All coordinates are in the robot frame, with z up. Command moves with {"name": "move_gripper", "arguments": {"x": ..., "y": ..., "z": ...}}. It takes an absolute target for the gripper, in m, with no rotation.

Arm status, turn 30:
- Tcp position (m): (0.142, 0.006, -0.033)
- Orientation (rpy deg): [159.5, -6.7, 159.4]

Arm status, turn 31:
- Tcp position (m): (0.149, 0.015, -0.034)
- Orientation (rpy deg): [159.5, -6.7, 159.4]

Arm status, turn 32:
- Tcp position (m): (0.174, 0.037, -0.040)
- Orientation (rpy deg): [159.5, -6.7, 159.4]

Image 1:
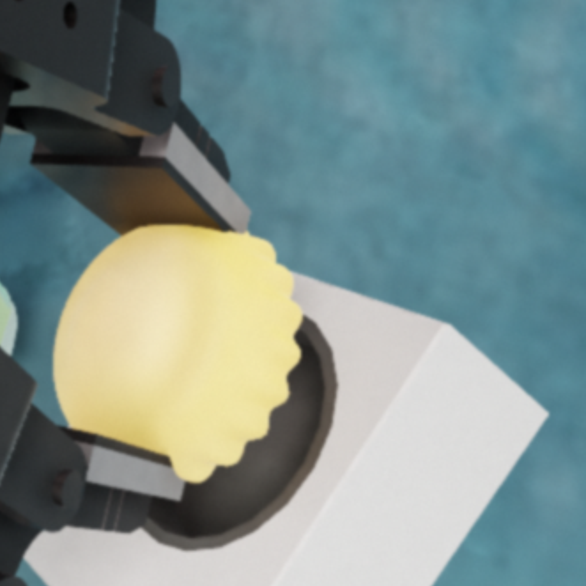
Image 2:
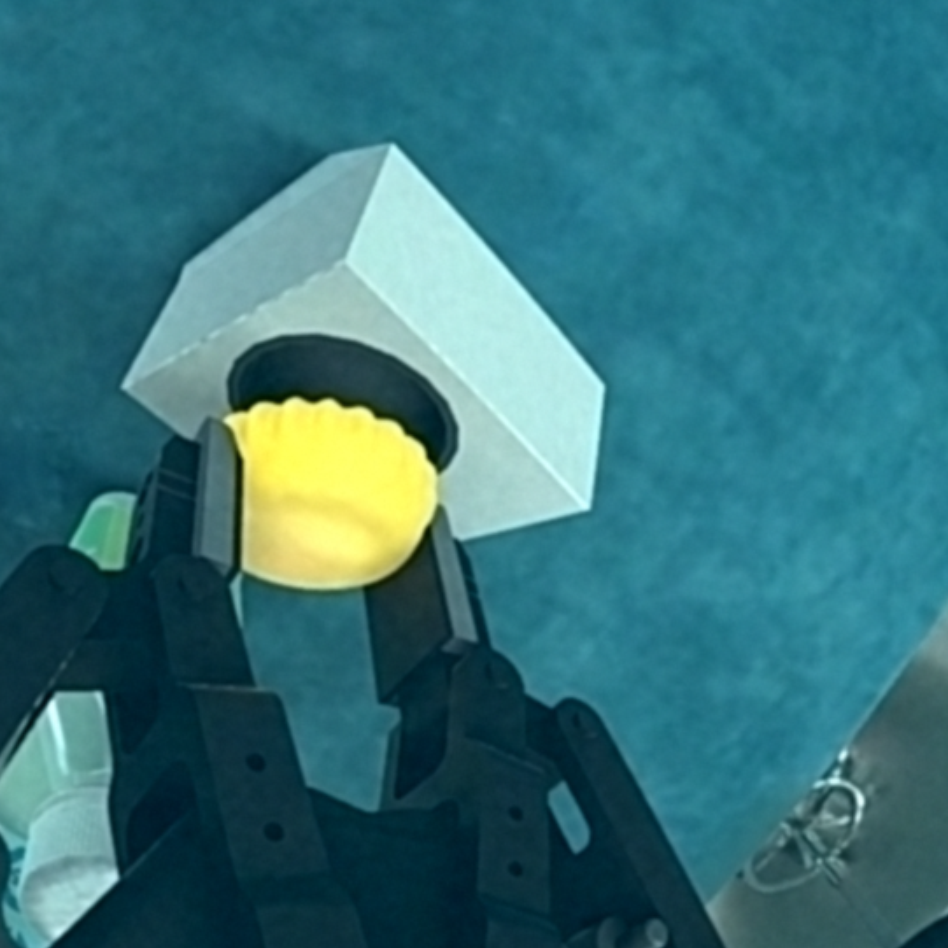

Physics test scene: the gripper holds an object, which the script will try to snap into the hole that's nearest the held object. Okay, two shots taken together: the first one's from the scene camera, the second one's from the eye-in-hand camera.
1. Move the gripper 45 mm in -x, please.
{"name": "move_gripper", "arguments": {"x": 0.129, "y": 0.037, "z": -0.040}}
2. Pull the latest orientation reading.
[159.5, -6.7, 159.4]
